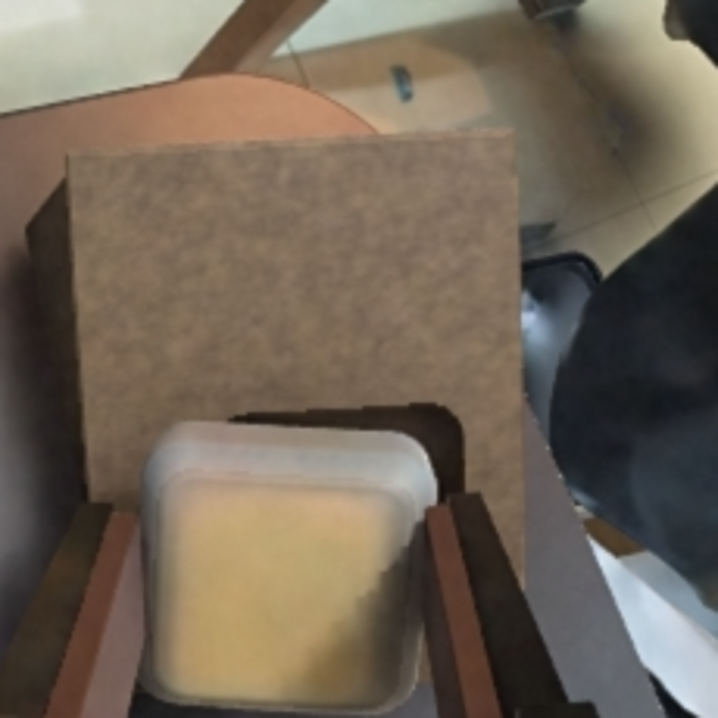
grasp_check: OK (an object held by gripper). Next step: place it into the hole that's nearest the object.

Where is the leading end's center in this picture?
(283, 555)

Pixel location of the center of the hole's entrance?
(342, 527)

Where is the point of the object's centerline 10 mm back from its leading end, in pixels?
(281, 585)

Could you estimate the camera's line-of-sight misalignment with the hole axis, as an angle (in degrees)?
19°

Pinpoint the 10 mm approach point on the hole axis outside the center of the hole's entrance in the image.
(344, 551)

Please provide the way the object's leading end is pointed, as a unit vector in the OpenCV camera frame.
[0.04, 0.02, 1.00]

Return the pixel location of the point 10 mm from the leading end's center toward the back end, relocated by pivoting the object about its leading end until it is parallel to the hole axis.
(281, 585)

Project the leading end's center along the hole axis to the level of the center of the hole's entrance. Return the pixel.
(286, 500)

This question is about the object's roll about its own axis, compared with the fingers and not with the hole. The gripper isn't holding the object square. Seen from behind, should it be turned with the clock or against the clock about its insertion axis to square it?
It should be turned against the clock.

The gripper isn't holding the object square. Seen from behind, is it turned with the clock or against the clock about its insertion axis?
It's turned with the clock.

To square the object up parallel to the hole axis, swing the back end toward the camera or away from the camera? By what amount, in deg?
0°

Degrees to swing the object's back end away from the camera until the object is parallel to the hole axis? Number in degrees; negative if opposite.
0

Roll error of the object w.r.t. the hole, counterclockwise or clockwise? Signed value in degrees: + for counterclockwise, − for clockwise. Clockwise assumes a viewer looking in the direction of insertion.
-6

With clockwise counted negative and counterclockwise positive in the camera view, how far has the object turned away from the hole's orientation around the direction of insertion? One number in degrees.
-6°

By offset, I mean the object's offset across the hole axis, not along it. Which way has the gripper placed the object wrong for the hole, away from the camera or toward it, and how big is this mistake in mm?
Toward the camera, 4 mm.
